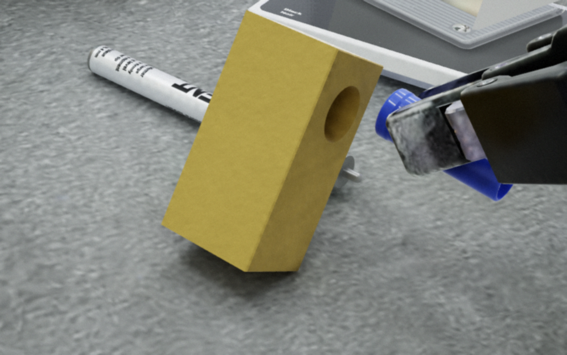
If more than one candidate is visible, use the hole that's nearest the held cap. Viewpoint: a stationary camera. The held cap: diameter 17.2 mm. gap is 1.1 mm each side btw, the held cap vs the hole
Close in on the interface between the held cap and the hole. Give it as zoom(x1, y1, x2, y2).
zoom(220, 0, 510, 290)
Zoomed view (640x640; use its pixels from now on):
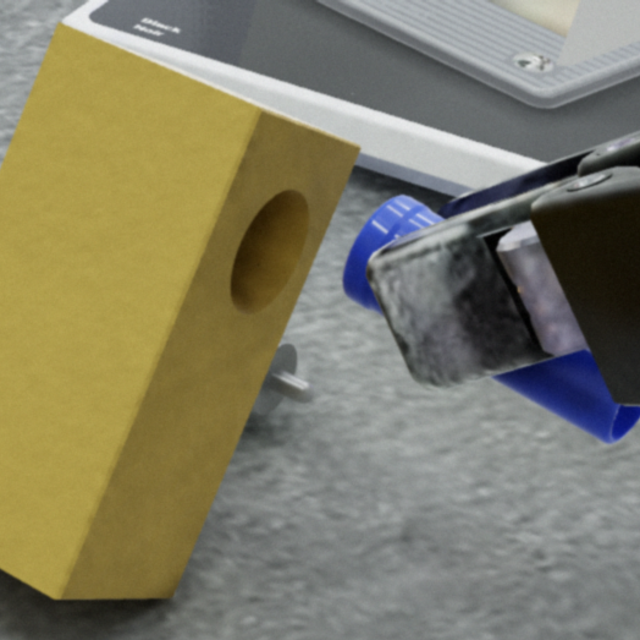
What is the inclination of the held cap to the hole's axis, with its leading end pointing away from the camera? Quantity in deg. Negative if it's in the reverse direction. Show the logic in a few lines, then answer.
If it were straight, the held cap would be seen about 65° from end-on
It's seen about 69° from end-on
Its rear end leans 69 - 65 = 4° away from the camera, so its leading end points towards the camera
Answer: -4
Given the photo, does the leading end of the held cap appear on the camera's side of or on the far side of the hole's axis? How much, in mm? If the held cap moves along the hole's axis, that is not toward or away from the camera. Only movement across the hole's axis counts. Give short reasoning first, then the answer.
Leading end at (374,245), hole at (270,252)
Gap along the axis ≈ 9.6 mm
Pushed straight in, it lands at (320,221)
Its miss has a component of 32.8 px away from the camera
Scale that way ≈ 3.03 px/mm
Offset = 32.8 / 3.03 = 10.8 mm
Answer: far side, 10.8 mm
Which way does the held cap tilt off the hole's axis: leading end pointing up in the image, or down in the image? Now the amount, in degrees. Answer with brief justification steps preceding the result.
Leading end at (374,245)
30 mm back along its center line: (546,344)
If it were straight, that would be at (552,324)
The difference has a component of 20.4 px down in the image
At about 7.14 px/mm, that's 20.4 / 7.14 = 2.9 mm
Its rear end leans asin(2.9 / 30) = 6° that way, so its leading end points up in the image
Answer: up, 6 degrees
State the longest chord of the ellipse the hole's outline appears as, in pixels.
134 px
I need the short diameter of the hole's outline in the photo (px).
60 px
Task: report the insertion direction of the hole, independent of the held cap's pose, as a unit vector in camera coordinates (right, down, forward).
[-0.79, -0.40, 0.47]
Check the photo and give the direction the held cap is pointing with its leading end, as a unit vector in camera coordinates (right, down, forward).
[-0.77, -0.49, 0.40]
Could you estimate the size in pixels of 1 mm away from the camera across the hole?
3.1
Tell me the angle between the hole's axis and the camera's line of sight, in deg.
63 degrees
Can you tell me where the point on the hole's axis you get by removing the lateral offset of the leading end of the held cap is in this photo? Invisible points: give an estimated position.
(324,277)
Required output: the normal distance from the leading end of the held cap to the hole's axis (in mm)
13.0 mm
